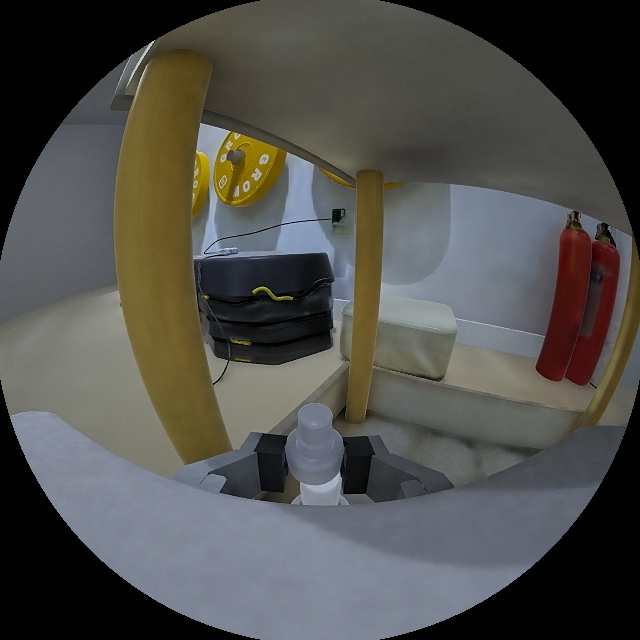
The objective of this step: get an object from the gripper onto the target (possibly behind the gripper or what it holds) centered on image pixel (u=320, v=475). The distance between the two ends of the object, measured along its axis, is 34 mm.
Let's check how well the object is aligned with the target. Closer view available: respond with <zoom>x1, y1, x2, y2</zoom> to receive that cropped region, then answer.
<zoom>180, 350, 360, 530</zoom>
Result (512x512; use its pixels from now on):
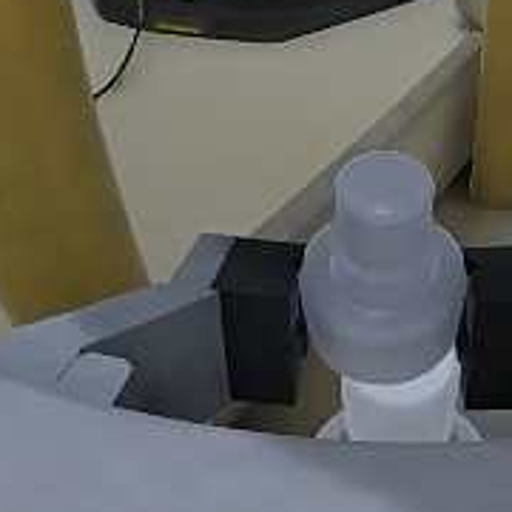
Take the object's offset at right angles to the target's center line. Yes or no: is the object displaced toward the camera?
No
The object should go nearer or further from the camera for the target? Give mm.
Nearer, 5 mm.
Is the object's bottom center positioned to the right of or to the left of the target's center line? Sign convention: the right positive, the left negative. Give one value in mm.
-3
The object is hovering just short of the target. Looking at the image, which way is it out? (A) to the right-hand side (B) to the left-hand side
B
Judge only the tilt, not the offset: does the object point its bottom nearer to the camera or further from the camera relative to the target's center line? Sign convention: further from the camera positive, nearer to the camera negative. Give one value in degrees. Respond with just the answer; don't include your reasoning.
+8
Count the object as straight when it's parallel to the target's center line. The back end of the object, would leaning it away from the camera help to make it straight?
Yes
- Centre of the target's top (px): (400, 358)
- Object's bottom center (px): (382, 319)
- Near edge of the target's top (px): (401, 405)
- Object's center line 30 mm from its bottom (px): (384, 203)
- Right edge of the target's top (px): (457, 356)
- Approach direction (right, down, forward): [-0.01, 0.94, 0.33]
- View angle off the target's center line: 31 deg
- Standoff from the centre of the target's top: 4 mm
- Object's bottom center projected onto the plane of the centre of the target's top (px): (382, 332)
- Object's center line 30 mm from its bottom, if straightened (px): (380, 175)
